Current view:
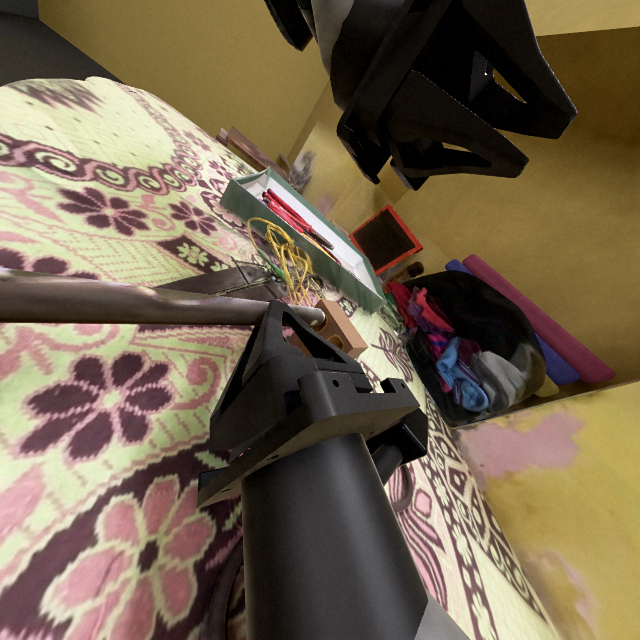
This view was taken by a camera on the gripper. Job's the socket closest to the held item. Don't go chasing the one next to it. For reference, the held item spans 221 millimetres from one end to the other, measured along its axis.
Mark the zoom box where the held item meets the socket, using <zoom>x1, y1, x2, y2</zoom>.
<zoom>270, 280, 370, 380</zoom>
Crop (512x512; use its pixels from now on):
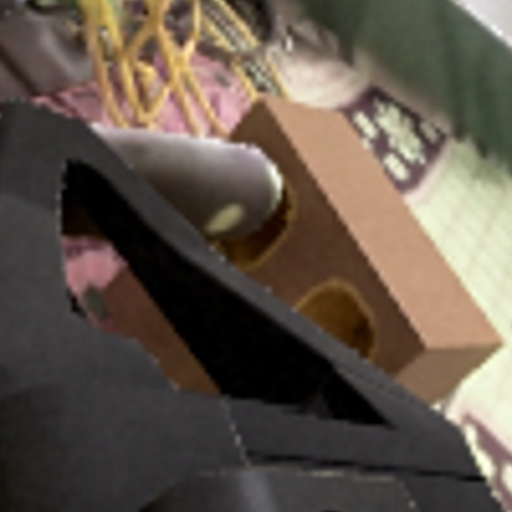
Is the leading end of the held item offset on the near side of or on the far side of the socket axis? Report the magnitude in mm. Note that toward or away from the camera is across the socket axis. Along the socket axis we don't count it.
Near side, 0.3 mm
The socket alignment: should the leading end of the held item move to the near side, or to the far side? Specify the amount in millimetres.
Far side, 0.3 mm
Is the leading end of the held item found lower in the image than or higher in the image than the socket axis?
Higher
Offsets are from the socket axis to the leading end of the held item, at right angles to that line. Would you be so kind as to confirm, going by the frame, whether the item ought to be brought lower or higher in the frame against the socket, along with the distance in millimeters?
Lower, 4.1 mm
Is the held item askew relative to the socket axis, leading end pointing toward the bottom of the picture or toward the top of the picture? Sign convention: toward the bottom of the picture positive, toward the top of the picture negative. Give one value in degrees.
-2.8
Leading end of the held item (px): (247,194)
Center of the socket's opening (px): (250,215)
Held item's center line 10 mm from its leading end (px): (215,192)
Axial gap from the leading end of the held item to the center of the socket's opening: 2.1 mm
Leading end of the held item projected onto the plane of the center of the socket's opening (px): (254,195)
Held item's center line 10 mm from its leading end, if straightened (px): (212,189)
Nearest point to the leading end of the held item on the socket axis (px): (243,214)
